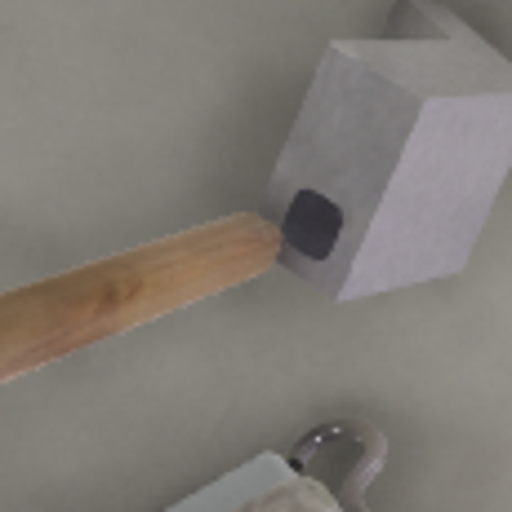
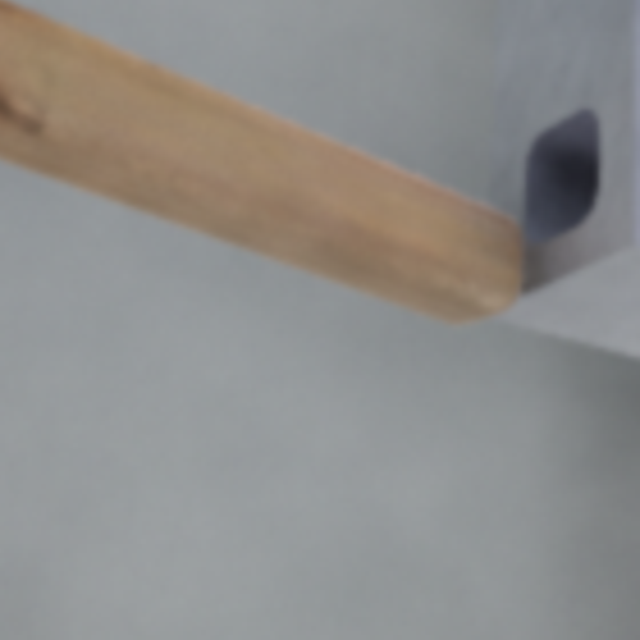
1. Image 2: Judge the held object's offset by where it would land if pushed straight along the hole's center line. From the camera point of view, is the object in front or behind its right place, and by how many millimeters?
Behind, 2.8 mm

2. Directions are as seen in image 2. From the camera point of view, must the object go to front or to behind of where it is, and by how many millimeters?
To front, 2.8 mm

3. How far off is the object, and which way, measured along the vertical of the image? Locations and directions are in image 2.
7.8 mm toward the bottom

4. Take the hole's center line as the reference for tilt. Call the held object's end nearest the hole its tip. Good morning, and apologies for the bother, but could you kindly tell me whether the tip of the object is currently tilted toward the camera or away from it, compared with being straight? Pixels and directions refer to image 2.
Away

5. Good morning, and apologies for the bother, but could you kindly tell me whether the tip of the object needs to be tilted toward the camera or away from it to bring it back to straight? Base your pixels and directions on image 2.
Toward

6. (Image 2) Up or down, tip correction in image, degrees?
Up 5°

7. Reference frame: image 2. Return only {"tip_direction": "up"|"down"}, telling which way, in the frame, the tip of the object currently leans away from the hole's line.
{"tip_direction": "down"}
